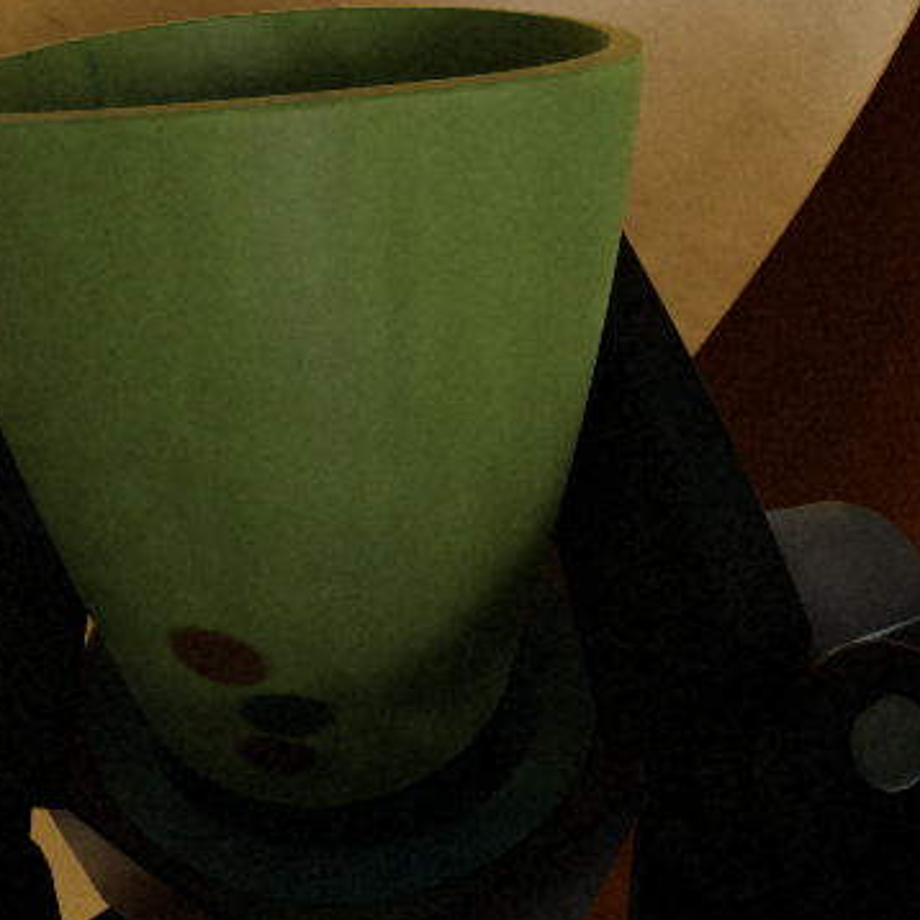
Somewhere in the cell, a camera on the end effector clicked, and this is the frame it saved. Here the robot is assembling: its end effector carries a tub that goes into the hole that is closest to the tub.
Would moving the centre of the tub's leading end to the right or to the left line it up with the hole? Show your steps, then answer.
Leading end at (320, 647), hole at (340, 673)
Gap along the axis ≈ 4.0 mm
Pushed straight in, it lands at (322, 673)
Its miss has a component of 17.5 px to the left
Scale that way ≈ 10.03 px/mm
Offset = 17.5 / 10.03 = 1.7 mm
=> right
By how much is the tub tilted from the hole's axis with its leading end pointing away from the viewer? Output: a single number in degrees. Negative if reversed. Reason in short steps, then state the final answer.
If it were straight, the tub would be seen about 43° from end-on
It's seen about 38° from end-on
Its tail end leans 43 - 38 = 5° toward the viewer, so its leading end points away from the viewer
=> 5
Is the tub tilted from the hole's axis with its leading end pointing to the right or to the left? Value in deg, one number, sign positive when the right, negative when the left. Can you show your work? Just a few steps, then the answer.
Leading end at (320, 647)
50 mm back along its center line: (271, 122)
If it were straight, that would be at (279, 111)
The difference has a component of 7.7 px to the left
At about 15.28 px/mm, that's 7.7 / 15.28 = 0.5 mm
Its tail end leans asin(0.5 / 50) = 1° that way, so its leading end points to the right
=> 1
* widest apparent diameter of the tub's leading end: 373 px
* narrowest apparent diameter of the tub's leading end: 286 px
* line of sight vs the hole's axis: 41°
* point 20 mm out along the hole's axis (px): (330, 521)
